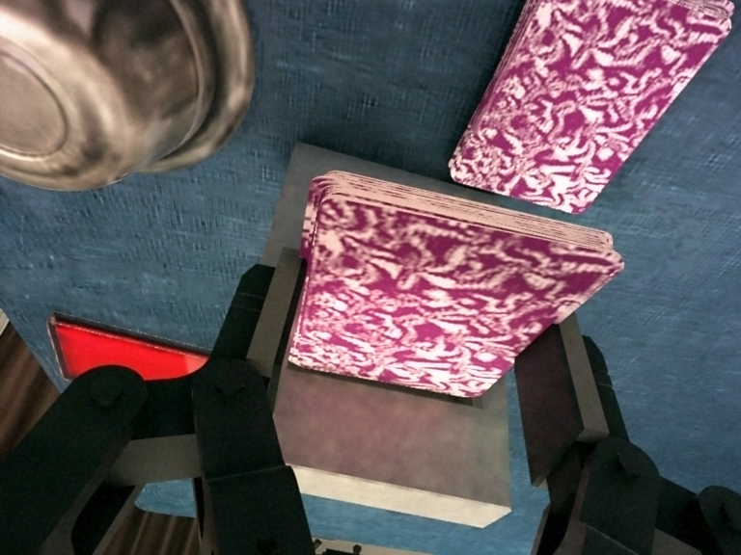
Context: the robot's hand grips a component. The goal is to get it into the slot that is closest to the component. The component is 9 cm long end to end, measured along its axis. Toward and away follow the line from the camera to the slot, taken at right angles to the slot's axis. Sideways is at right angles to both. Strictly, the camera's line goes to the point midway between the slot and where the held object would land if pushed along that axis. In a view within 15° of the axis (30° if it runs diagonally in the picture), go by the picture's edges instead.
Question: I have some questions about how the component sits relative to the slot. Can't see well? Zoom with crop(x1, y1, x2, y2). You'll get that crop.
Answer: crop(150, 60, 590, 500)
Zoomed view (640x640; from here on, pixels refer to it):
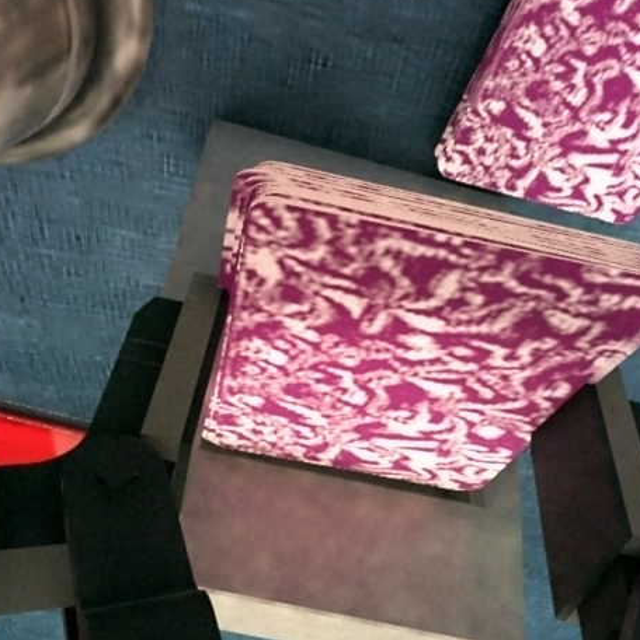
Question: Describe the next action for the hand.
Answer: Swing the component's rear end 9° farther from the camera, pivoting on its leading end. Then slide it straight in.
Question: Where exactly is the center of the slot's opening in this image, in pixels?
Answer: [331, 456]
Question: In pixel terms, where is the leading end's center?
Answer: [335, 455]
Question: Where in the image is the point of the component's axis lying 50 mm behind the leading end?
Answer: [394, 356]
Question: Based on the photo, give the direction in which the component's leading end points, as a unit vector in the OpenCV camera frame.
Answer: [-0.18, 0.47, 0.86]
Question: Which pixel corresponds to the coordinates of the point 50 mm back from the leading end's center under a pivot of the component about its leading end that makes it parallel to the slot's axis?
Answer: [414, 325]
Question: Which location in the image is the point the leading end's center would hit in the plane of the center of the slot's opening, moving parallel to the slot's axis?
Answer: [333, 458]
